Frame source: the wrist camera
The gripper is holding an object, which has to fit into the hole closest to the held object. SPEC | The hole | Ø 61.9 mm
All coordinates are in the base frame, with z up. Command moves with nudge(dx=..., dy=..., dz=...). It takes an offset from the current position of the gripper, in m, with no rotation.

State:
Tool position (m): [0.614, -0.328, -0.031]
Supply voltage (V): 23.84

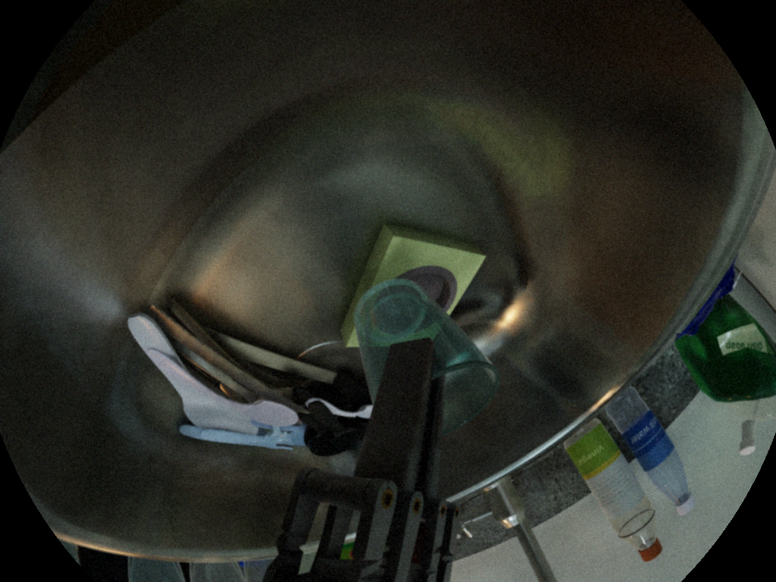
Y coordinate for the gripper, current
-0.328 m
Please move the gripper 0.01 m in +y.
nudge(dx=0.000, dy=0.010, dz=0.000)
